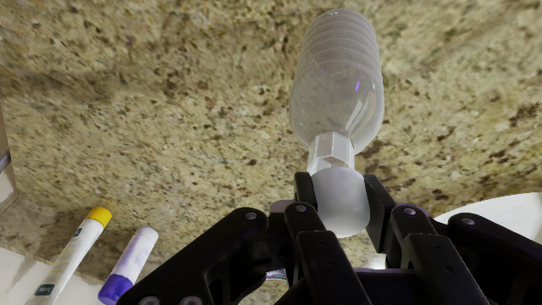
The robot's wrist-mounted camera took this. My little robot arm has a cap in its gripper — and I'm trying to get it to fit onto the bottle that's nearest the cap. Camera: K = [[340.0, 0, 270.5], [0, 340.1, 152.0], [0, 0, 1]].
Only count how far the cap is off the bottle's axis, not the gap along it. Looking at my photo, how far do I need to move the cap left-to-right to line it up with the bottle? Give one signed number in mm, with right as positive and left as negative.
-2.8 mm

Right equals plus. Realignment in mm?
-2.8 mm

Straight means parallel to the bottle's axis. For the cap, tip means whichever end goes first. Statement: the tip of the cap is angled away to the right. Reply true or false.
false

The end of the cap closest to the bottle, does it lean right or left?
It leans left.

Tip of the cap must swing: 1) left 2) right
2

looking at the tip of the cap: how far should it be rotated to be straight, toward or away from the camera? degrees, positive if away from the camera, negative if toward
+6.4°

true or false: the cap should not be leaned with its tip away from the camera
false

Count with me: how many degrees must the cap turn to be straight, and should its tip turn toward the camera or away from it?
6.4 degrees, away from the camera.

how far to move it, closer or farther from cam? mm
closer, 4.0 mm
